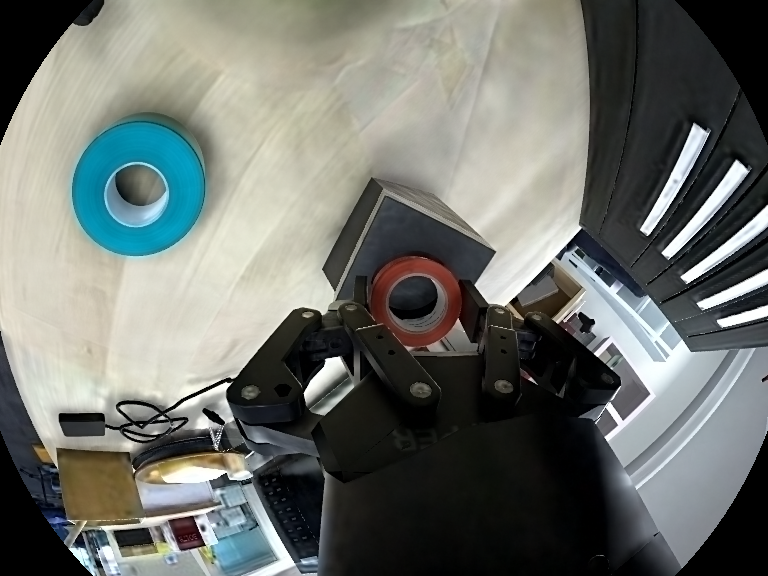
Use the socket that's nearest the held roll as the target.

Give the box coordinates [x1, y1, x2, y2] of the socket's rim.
[371, 250, 450, 319]

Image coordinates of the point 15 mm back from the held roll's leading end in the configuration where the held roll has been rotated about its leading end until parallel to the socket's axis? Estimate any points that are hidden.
(415, 310)

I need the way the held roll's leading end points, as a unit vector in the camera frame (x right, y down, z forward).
[-0.05, -0.17, 0.98]

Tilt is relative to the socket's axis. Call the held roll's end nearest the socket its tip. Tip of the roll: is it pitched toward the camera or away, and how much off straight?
Away, 19°

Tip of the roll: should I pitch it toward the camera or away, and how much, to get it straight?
Toward, 19°

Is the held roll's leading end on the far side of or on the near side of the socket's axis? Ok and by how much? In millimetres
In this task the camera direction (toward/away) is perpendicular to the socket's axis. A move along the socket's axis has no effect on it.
Near side, 1.1 mm

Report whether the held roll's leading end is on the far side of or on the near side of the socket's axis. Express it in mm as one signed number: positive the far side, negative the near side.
-1.1

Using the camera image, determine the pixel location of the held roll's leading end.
(412, 296)

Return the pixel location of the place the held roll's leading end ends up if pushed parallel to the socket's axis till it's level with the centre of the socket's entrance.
(409, 285)

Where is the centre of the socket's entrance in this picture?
(411, 287)

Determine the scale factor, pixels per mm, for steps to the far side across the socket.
1.3

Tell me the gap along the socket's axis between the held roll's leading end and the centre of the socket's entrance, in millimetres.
13.9 mm

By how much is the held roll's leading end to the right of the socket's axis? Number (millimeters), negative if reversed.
-0.8
